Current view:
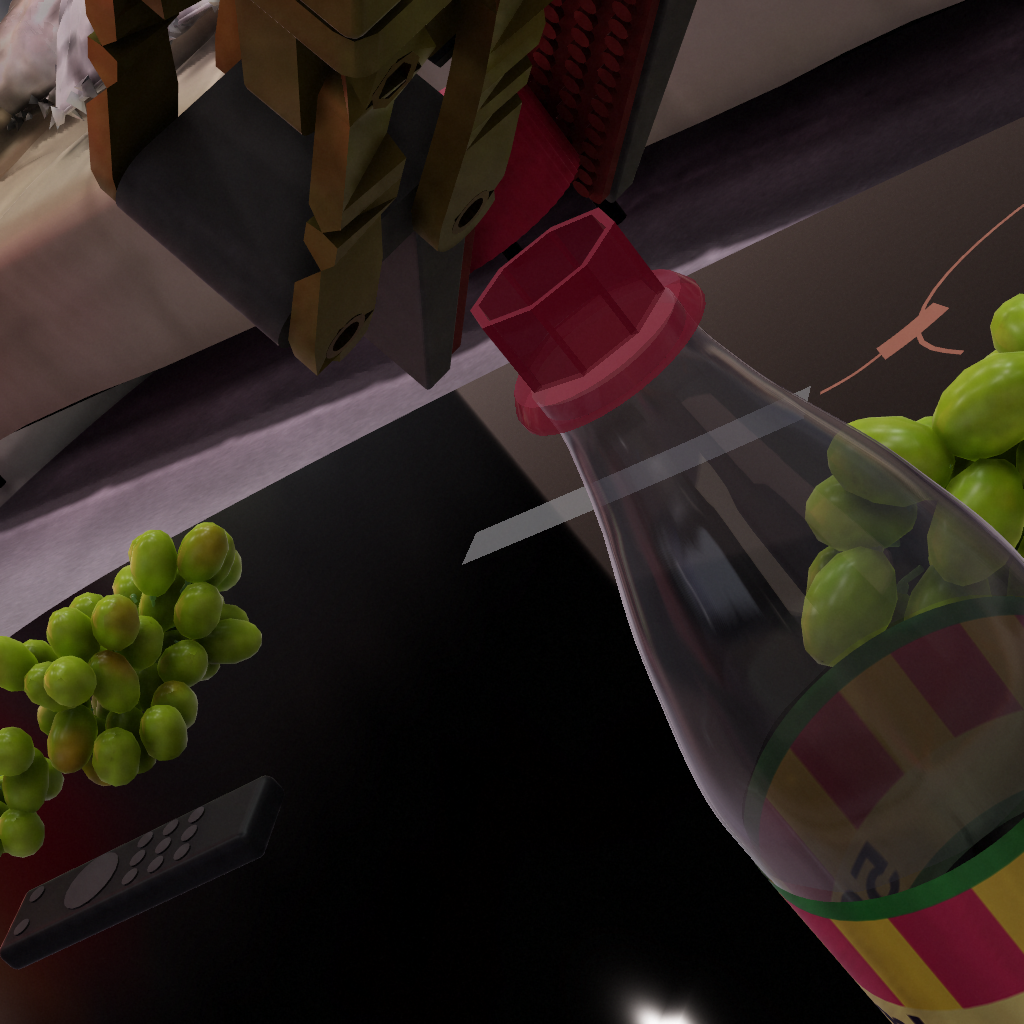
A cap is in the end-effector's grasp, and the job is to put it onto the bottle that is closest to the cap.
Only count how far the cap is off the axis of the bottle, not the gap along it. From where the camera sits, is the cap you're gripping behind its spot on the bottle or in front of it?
Behind
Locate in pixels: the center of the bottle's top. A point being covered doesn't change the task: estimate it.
[541, 267]
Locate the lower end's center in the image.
[490, 220]
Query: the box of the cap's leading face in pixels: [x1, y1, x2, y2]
[404, 150, 579, 293]
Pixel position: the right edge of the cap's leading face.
[577, 152]
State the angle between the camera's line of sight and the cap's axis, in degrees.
74°
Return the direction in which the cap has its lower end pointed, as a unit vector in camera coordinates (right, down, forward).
[0.59, 0.71, 0.39]
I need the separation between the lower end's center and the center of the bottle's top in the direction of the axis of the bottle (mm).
8.8 mm
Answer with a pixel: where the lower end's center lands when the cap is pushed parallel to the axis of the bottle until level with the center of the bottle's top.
[528, 267]
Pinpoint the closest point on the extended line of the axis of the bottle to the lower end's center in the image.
[503, 219]
